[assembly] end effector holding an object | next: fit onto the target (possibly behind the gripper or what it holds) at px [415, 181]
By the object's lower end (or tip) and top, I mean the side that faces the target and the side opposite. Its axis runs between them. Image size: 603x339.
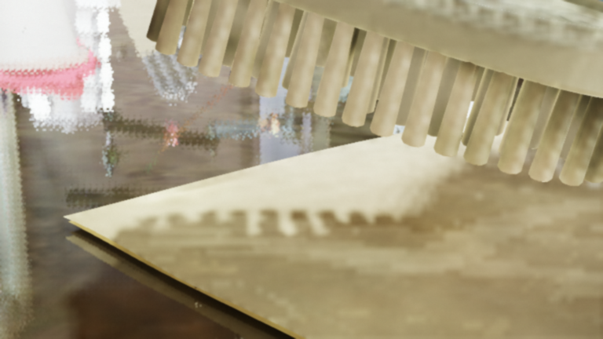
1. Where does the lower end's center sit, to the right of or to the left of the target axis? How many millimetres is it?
Left, 11.3 mm

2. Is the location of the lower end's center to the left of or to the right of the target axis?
Left

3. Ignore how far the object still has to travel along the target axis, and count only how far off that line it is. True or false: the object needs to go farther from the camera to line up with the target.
True

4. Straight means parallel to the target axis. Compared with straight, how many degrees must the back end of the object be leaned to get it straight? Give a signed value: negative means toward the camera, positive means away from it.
+13°

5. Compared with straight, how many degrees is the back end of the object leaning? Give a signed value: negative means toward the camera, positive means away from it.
-13°

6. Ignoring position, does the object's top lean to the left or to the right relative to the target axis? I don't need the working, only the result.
Right

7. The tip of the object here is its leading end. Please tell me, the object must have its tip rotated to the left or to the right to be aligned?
To the right.
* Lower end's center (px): [369, 95]
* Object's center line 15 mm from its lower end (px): [386, 31]
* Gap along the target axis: 25.1 mm
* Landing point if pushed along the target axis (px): [366, 204]
